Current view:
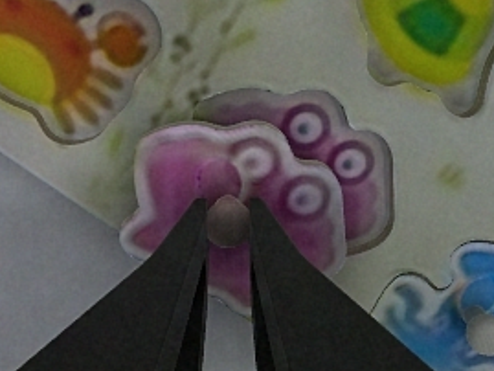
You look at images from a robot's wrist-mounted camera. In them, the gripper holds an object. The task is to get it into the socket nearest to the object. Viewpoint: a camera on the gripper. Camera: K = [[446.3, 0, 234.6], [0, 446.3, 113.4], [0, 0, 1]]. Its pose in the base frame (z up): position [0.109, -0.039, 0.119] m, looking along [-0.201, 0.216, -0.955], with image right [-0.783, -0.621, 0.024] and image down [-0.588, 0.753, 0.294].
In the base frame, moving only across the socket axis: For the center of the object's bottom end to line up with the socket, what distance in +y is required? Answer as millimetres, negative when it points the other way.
-14.8

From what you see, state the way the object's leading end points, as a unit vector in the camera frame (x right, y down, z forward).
[-0.03, -0.29, 0.96]

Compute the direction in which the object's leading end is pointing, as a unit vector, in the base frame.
[0.00, 0.01, -1.00]

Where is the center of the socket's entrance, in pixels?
(289, 183)

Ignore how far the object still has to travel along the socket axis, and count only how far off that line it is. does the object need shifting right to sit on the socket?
yes

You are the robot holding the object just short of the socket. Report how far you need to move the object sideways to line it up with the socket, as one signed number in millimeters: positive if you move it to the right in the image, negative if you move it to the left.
+16.0 mm

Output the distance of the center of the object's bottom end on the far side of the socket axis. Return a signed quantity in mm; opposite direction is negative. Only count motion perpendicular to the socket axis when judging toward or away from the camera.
+4.3

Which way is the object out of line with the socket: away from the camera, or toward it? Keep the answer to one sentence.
It is out of line away from the camera.

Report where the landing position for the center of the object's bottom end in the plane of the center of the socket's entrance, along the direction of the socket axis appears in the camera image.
(235, 206)

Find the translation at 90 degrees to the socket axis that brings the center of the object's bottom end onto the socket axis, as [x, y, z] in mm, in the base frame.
[-7.4, -14.8, 0.0]

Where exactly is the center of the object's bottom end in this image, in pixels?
(235, 212)

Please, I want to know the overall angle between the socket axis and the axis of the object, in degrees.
0°
